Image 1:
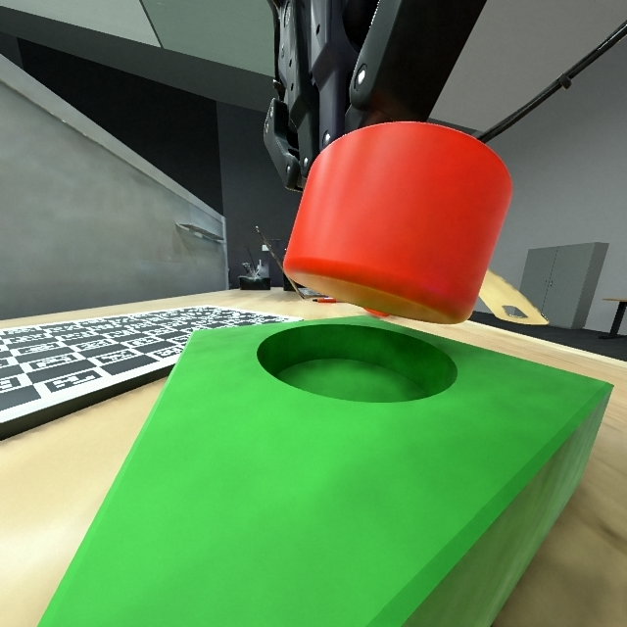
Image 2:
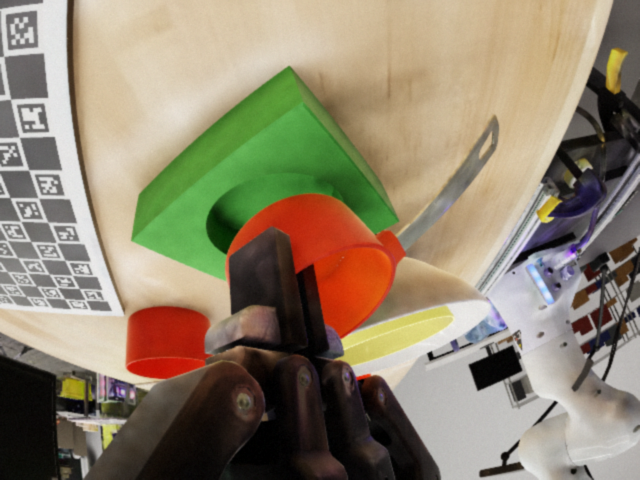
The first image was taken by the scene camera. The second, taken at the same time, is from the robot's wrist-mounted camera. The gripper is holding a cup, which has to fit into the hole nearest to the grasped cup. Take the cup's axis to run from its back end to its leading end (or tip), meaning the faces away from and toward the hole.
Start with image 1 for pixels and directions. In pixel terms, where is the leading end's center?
(361, 300)
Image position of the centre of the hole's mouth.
(348, 345)
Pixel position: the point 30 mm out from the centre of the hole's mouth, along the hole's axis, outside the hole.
(352, 263)
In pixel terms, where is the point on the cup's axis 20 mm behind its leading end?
(379, 248)
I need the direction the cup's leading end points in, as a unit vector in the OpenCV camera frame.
[-0.31, 0.95, 0.02]
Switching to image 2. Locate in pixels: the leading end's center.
(291, 251)
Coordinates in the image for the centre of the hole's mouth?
(276, 225)
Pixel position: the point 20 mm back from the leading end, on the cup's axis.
(312, 283)
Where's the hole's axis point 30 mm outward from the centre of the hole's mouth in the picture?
(287, 281)
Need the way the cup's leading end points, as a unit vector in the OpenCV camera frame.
[-0.48, -0.61, 0.64]
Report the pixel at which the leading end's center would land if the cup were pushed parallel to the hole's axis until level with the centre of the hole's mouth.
(285, 221)
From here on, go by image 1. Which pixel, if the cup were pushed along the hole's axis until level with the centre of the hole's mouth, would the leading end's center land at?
(358, 344)
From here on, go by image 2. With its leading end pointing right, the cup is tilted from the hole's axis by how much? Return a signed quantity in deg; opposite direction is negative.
-16
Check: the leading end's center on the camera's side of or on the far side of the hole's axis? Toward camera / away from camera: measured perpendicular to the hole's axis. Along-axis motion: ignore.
Camera's side
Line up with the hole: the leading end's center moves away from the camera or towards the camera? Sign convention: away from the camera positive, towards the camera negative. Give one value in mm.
1
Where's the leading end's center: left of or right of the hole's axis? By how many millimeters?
4 mm right
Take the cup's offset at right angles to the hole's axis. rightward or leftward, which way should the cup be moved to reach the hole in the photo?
leftward
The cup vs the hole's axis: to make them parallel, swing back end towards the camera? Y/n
No
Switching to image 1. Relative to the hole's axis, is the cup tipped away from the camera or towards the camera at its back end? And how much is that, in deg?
13 degrees away
